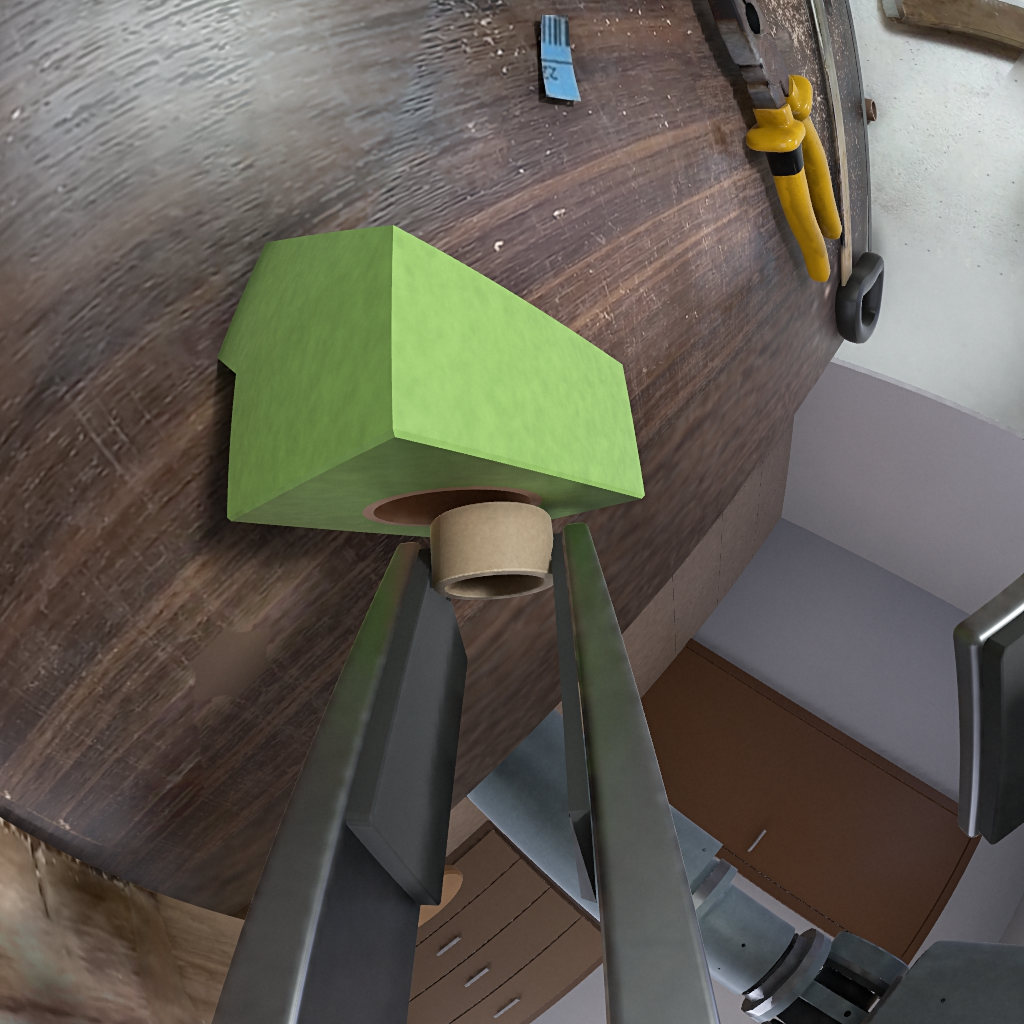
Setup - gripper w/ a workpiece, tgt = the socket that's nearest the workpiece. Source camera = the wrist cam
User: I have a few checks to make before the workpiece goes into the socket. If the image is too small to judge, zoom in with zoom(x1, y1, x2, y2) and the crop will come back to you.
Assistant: zoom(270, 330, 630, 690)
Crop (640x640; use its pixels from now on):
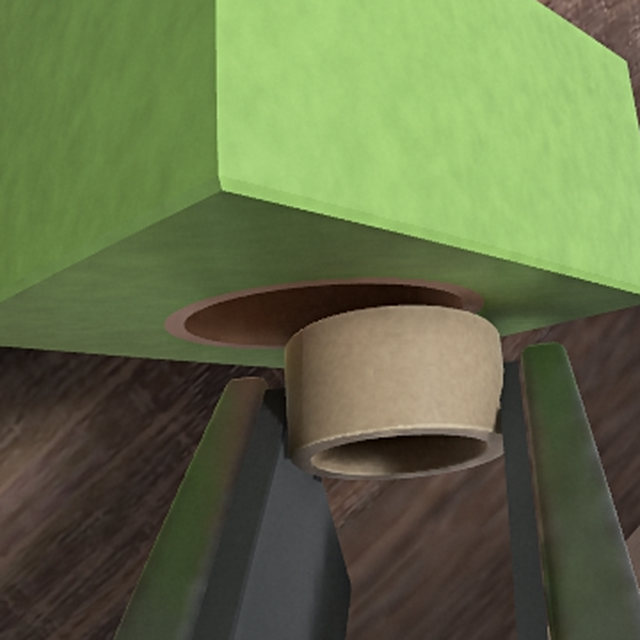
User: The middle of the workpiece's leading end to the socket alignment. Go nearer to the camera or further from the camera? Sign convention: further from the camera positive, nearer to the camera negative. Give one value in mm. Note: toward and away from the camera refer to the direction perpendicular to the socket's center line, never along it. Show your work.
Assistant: Leading end at (392, 345), socket at (324, 319)
Gap along the axis ≈ 2.2 mm
Pushed straight in, it lands at (389, 322)
Its miss has a component of 8.4 px further from the camera
Scale that way ≈ 2.13 px/mm
Offset = 8.4 / 2.13 = 3.9 mm
=> -3.9
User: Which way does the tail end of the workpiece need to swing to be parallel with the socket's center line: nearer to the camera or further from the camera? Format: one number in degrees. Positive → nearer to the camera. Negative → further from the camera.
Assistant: -10
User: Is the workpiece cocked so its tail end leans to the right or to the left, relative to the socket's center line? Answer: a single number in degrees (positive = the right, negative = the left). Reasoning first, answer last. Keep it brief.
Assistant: Leading end at (392, 345)
10 mm back along its center line: (400, 446)
If it were straight, that would be at (401, 449)
The difference has a component of 1.8 px to the left
At about 10.72 px/mm, that's 1.8 / 10.72 = 0.2 mm
Its tail end leans asin(0.2 / 10) = 1° that way, so its leading end points to the right
=> -1
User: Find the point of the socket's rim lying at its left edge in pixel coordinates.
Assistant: (186, 330)
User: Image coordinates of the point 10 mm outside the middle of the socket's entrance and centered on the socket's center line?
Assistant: (333, 427)
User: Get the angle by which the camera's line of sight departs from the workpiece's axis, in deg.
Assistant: 70
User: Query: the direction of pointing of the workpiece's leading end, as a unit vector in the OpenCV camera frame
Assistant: [-0.09, -0.93, 0.35]
